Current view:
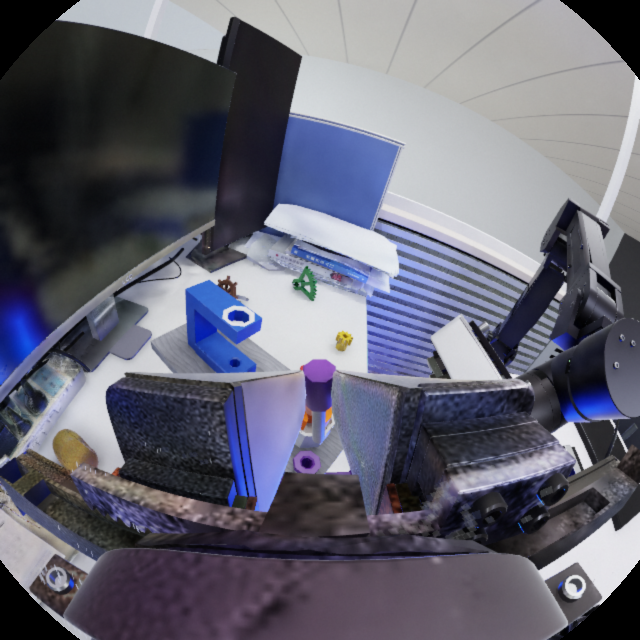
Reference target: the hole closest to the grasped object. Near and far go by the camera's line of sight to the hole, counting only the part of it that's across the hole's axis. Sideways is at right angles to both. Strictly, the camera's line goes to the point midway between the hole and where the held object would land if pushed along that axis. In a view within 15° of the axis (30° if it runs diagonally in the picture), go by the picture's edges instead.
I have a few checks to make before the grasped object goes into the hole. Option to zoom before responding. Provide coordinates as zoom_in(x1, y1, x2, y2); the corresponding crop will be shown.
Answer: zoom_in(280, 410, 380, 510)
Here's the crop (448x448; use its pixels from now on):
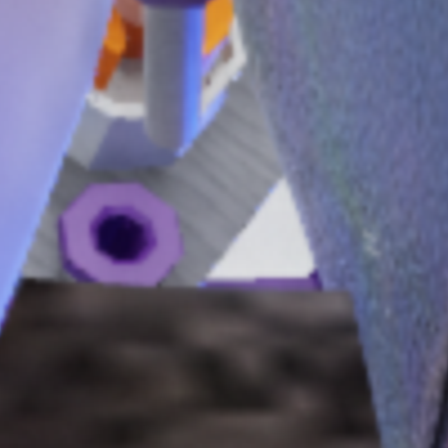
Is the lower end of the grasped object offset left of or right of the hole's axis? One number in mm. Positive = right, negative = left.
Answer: -0.9
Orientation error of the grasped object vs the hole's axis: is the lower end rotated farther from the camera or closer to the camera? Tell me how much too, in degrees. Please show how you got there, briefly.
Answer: Lower end at [172, 137]
30 mm back along its center line: [173, 15]
If it were straight, that would be at [238, 18]
The difference has a component of 23.9 px closer to the camera
At about 7.01 px/mm, that's 23.9 / 7.01 = 3.4 mm
Its back end leans asin(3.4 / 30) = 7° that way, so its lower end points farther from the camera
Answer: farther, 7°
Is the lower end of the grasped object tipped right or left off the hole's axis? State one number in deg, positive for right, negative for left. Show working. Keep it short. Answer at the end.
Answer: Lower end at [172, 137]
30 mm back along its center line: [173, 15]
If it were straight, that would be at [238, 18]
The difference has a component of 57.4 px left
At about 8.85 px/mm, that's 57.4 / 8.85 = 6.5 mm
Its back end leans asin(6.5 / 30) = 13° that way, so its lower end points right
Answer: 13
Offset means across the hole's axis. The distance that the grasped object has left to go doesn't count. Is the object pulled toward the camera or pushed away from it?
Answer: pushed
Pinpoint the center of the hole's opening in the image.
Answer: [123, 234]
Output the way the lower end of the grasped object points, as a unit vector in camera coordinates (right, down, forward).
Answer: [-0.01, 0.80, 0.61]
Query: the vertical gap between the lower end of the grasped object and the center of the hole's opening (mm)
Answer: 30.0 mm
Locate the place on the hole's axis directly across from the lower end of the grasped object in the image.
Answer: [173, 148]
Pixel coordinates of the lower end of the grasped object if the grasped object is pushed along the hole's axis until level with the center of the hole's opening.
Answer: [121, 224]
